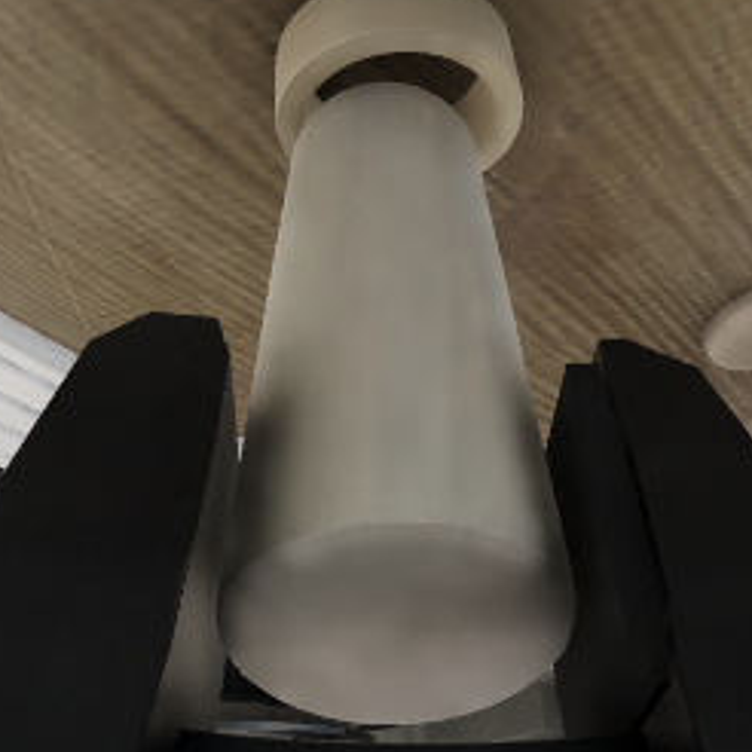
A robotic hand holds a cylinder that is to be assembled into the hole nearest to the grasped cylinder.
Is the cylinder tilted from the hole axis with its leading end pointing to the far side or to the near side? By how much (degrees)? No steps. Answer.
far side, 24 deg

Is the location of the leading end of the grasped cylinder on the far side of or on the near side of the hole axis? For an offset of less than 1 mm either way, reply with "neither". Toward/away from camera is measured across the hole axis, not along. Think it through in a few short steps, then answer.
Leading end at [384, 167], hole at [400, 125]
Gap along the axis ≈ 8.6 mm
Pushed straight in, it lands at [381, 127]
Its miss has a component of 0.2 px to the far side
Scale that way ≈ 4.08 px/mm
Offset = 0.2 / 4.08 = 0.0 mm
Final answer: neither
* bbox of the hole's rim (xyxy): [301, 54, 497, 188]
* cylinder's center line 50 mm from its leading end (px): [397, 352]
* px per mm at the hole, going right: 6.0
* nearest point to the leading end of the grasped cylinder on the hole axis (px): [404, 165]
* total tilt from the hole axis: 24 deg
